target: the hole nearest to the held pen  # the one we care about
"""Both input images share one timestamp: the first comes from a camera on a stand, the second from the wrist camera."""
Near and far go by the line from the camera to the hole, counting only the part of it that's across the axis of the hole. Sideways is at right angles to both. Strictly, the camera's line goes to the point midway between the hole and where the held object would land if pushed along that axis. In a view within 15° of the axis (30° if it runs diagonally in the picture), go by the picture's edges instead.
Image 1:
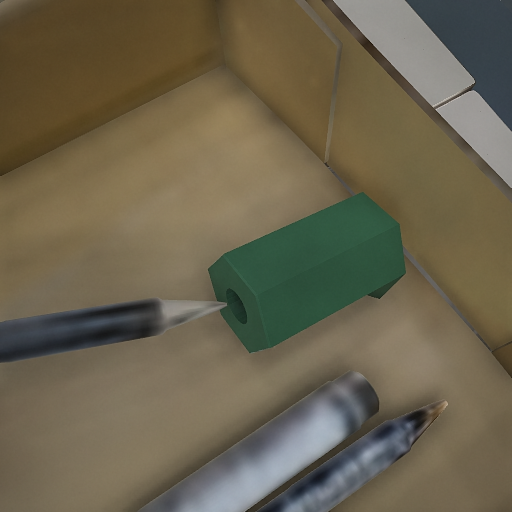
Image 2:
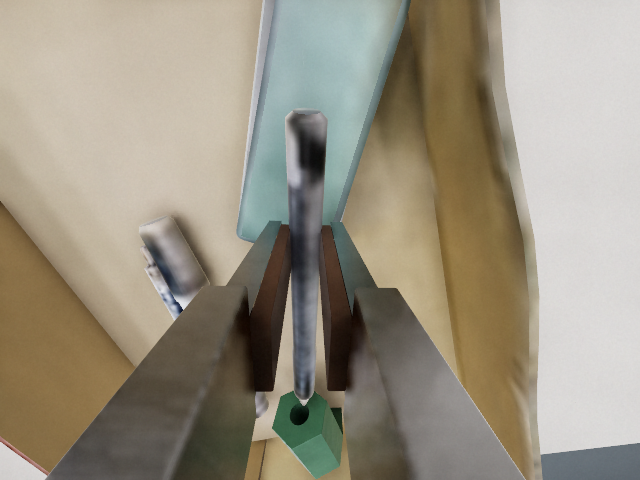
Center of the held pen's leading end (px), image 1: (226, 304)
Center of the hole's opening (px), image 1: (236, 306)
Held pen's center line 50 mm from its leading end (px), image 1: (50, 334)
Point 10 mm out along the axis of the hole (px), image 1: (207, 321)
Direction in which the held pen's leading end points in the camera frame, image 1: [0.92, -0.13, 0.37]
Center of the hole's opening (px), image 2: (299, 413)
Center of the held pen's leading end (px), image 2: (303, 405)
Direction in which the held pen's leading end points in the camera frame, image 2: [-0.04, 0.79, 0.61]
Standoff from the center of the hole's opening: 0.9 mm
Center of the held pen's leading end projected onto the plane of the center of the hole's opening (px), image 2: (304, 405)
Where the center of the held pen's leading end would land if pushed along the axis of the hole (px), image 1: (229, 303)
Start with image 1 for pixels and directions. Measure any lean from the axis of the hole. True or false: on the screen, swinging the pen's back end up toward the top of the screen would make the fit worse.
True
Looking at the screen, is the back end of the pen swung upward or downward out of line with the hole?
upward
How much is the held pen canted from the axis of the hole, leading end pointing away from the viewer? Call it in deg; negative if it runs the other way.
-1
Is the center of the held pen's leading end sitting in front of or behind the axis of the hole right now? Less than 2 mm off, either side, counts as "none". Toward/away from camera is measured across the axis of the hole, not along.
Behind
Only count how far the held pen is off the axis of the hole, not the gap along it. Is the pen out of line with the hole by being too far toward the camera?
No
